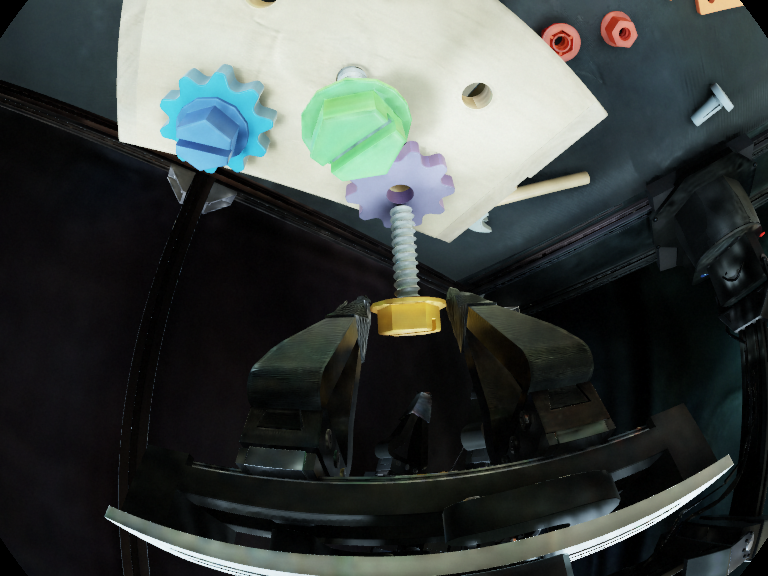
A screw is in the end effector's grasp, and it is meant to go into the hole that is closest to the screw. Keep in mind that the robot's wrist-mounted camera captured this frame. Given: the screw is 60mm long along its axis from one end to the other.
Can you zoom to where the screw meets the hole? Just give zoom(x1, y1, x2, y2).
zoom(360, 180, 510, 330)
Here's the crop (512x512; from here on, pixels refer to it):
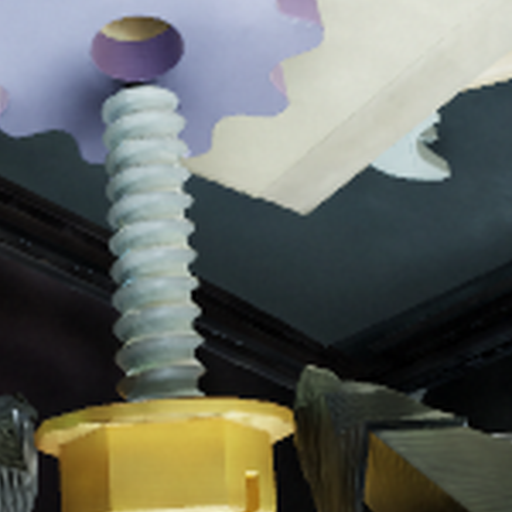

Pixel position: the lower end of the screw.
[139, 101]

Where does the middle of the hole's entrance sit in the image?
[137, 49]

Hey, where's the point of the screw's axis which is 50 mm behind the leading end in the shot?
[162, 449]

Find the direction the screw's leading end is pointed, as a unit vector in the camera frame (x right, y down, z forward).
[-0.04, -0.97, 0.24]

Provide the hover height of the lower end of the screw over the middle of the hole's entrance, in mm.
6.2 mm

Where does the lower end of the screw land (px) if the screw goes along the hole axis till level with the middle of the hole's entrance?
[137, 70]

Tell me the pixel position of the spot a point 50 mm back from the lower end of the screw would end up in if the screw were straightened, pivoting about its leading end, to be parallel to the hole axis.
[162, 418]

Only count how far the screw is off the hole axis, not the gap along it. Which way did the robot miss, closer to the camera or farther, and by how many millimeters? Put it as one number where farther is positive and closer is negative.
+4.4 mm

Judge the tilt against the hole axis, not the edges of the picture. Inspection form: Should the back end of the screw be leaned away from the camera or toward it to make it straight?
The back end should be leaned 14.3° toward the camera.

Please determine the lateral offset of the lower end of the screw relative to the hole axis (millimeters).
4.4 mm
